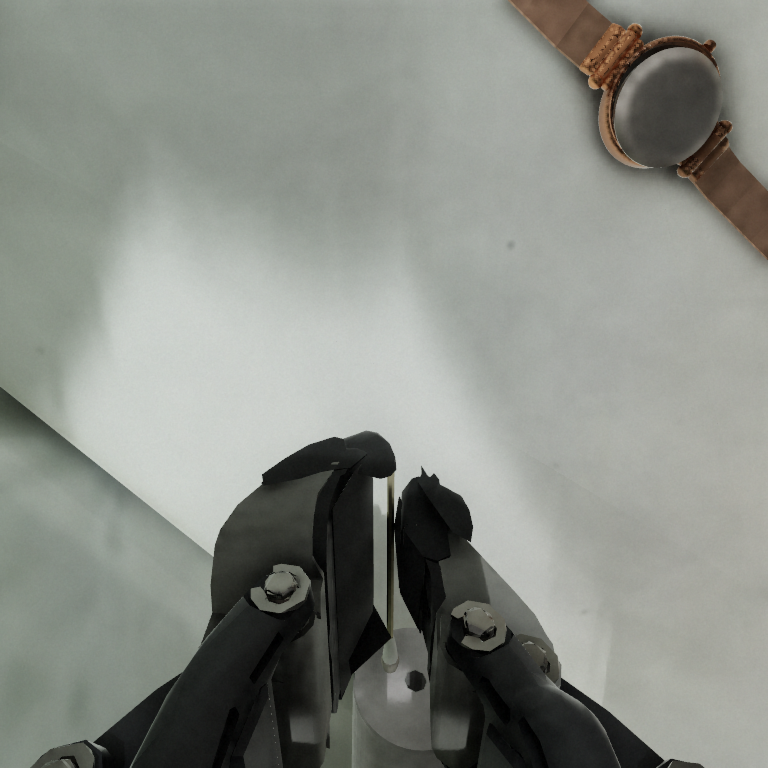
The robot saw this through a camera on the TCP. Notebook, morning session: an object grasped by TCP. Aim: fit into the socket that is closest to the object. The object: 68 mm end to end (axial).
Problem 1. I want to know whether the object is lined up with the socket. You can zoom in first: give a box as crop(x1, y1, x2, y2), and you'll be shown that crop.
crop(320, 590, 440, 710)
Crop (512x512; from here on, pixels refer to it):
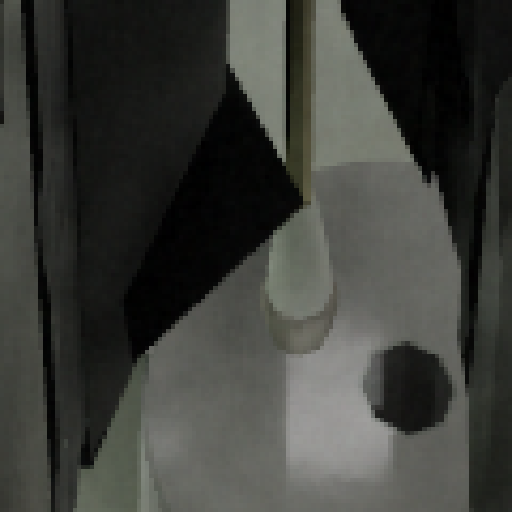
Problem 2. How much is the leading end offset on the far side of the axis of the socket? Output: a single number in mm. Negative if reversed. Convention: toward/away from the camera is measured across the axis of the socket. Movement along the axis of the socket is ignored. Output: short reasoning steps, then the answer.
Leading end at (298, 343), socket at (407, 387)
Gap along the axis ≈ 4.9 mm
Pushed straight in, it lands at (296, 390)
Its miss has a component of 17.9 px closer to the camera
Scale that way ≈ 13.21 px/mm
Offset = 17.9 / 13.21 = 1.4 mm
Final answer: -1.4
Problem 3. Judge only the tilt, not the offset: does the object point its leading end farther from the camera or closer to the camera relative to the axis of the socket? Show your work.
If it were straight, the object would be seen about 37° from end-on
It's seen about 42° from end-on
Its back end leans 42 - 37 = 5° farther from the camera, so its leading end points closer to the camera
Final answer: Closer
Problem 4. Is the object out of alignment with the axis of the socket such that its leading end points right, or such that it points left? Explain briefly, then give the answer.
Leading end at (298, 343)
20 mm back along its center line: (300, 113)
If it were straight, that would be at (310, 135)
The difference has a component of 12.5 px left
At about 14.3 px/mm, that's 12.5 / 14.3 = 0.9 mm
Its back end leans asin(0.9 / 20) = 3° that way, so its leading end points right
Final answer: Right
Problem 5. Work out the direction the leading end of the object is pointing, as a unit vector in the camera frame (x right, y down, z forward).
[0.00, 0.97, 0.24]
